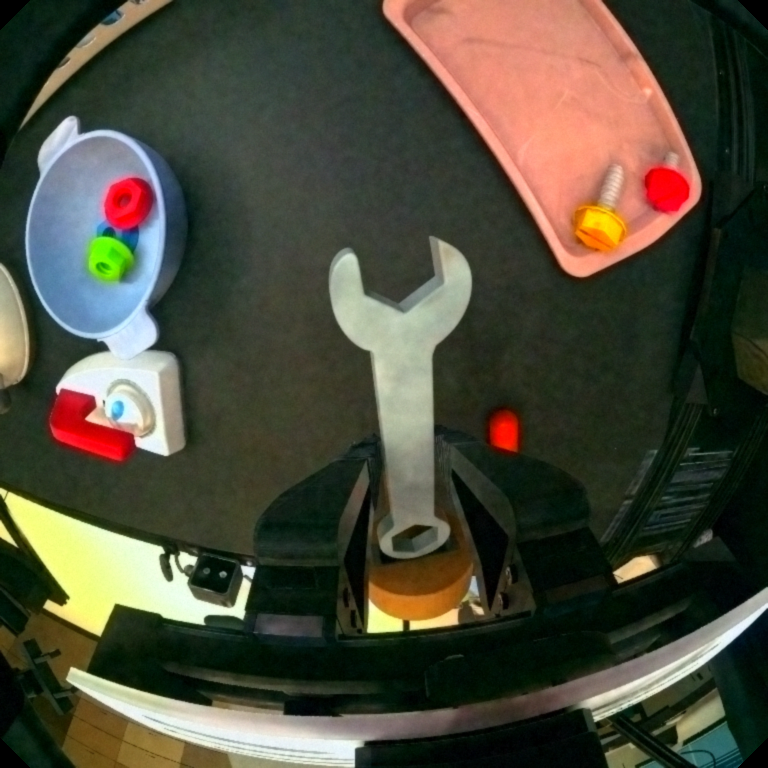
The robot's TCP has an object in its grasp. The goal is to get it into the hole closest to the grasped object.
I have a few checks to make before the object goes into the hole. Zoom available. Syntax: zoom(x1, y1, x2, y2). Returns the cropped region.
zoom(230, 360, 590, 720)
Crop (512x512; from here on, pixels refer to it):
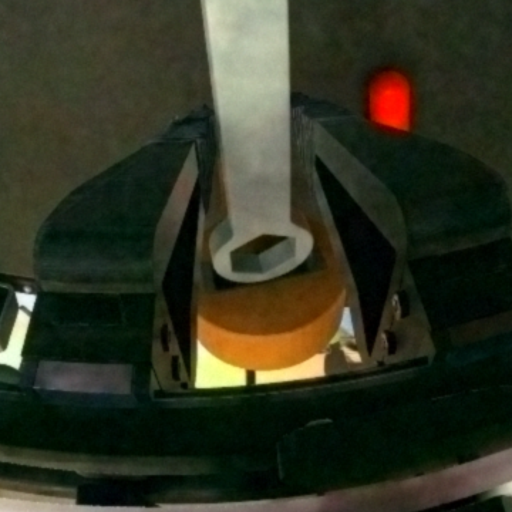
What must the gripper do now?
Swing the object's rear end 8 degrees away from the viewer, pivoting on its leading end. Shift the object 4.4 mm away from the viewer. Then push it straight in.
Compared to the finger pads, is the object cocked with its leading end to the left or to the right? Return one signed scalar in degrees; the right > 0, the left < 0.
1
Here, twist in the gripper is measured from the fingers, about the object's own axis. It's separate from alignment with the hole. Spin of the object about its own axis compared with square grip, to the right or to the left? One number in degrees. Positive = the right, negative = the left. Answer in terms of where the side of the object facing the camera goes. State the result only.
8
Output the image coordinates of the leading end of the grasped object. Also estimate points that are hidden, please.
(263, 270)
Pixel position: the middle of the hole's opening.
(263, 266)
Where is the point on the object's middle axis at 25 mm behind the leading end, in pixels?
(260, 236)
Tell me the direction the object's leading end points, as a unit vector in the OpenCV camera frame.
[0.10, 0.84, 0.54]
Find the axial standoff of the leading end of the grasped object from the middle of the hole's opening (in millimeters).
3.2
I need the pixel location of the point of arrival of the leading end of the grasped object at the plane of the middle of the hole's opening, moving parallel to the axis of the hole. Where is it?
(263, 274)
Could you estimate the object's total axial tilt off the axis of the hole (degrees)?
8
